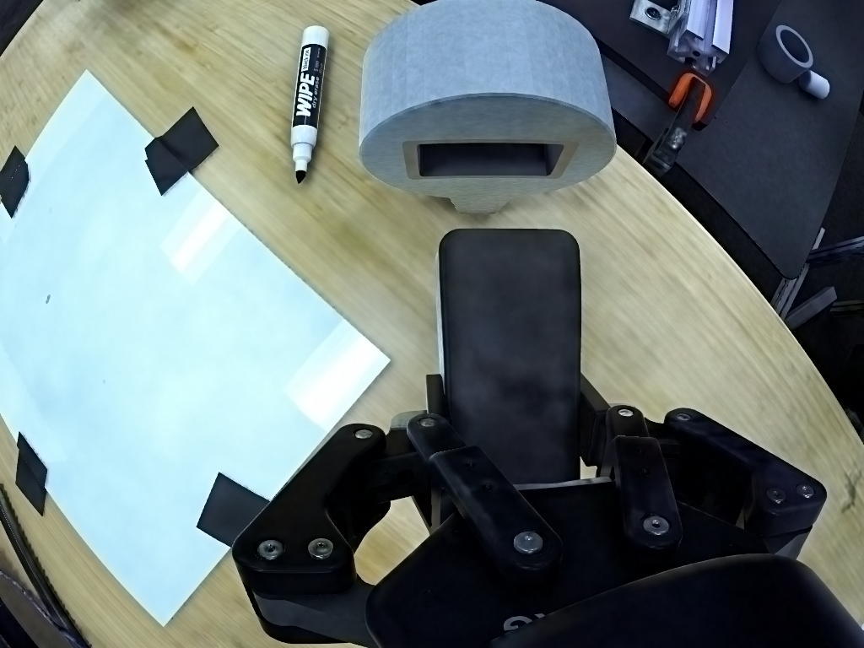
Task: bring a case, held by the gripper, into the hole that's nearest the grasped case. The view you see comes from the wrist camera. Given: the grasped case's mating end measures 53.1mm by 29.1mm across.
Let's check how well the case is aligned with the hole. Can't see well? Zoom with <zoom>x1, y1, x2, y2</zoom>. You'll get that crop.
<zoom>270, 40, 720, 490</zoom>
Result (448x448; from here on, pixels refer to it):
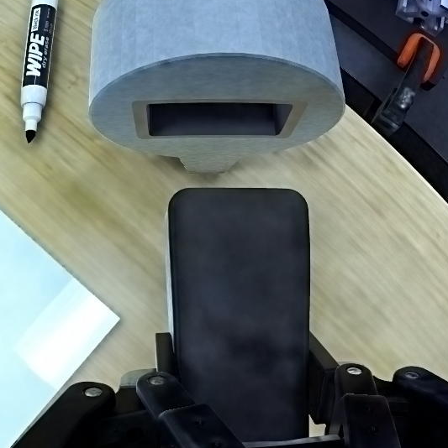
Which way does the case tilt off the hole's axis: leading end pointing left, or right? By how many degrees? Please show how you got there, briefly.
Leading end at (233, 194)
50 mm back along its center line: (237, 325)
If it were straight, that would be at (237, 324)
The difference has a component of 0.3 px right
At about 2.65 px/mm, that's 0.3 / 2.65 = 0.1 mm
Its back end leans asin(0.1 / 50) = 0° that way
Final answer: 0 deg
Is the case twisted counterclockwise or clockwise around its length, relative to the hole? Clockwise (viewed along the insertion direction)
clockwise
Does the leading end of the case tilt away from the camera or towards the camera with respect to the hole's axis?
away
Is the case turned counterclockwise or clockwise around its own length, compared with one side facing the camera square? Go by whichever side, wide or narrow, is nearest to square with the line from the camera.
clockwise
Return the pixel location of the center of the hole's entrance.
(217, 120)
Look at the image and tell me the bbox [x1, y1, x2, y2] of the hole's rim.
[143, 104, 296, 136]
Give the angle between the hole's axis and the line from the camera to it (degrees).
67 deg
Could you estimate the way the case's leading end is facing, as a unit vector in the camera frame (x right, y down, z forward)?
[-0.01, -1.00, 0.07]
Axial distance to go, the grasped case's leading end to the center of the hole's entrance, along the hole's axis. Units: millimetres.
32.7 mm
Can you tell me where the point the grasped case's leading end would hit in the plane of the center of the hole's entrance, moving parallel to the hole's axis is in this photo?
(228, 117)
